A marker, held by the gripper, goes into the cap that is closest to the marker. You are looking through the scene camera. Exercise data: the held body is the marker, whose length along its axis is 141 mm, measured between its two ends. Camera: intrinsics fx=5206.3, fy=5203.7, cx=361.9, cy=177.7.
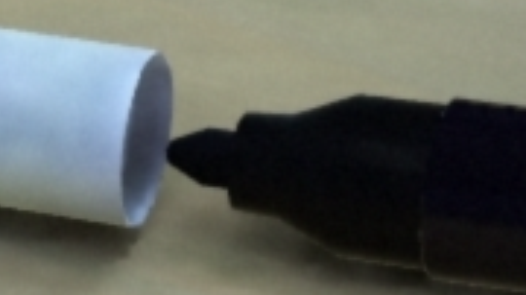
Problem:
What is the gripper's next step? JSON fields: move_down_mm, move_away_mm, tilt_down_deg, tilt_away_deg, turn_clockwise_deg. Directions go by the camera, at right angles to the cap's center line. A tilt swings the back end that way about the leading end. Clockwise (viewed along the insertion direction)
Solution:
{"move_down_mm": -0.7, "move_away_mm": -2.9, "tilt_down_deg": 1, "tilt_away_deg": 1, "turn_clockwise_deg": 0}
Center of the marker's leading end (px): [166, 151]
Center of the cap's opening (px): [147, 139]
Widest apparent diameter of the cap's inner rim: 174 px
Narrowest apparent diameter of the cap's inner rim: 45 px
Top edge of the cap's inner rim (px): [160, 52]
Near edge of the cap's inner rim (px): [124, 135]
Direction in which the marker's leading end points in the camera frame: [-0.96, -0.13, 0.23]
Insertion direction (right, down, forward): [-0.97, -0.15, 0.22]
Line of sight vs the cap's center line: 75 degrees
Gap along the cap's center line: 0.9 mm
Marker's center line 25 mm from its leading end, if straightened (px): [465, 196]
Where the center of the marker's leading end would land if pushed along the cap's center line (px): [154, 149]
